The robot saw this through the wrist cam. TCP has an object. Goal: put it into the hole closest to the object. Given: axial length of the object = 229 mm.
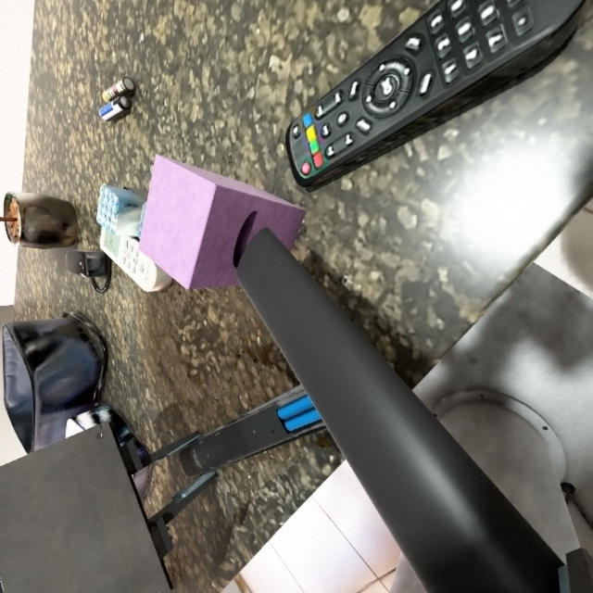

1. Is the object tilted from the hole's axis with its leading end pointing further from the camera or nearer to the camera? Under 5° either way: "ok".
Further
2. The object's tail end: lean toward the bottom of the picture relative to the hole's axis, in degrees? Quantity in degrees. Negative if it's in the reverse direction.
15
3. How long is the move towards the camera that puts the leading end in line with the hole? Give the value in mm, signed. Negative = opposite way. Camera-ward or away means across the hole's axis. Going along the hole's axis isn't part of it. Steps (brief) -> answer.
Leading end at (248, 255), hole at (242, 240)
Gap along the axis ≈ 15.7 mm
Pushed straight in, it lands at (231, 243)
Its miss has a component of 8.0 px nearer to the camera
Scale that way ≈ 1.13 px/mm
Offset = 8.0 / 1.13 = 7.1 mm
Final answer: -7.1
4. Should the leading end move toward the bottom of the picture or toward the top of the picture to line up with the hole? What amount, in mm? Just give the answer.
Up, 5.3 mm
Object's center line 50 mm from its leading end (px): (289, 313)
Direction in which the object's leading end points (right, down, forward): [-0.48, -0.64, 0.60]
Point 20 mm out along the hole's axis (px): (264, 254)
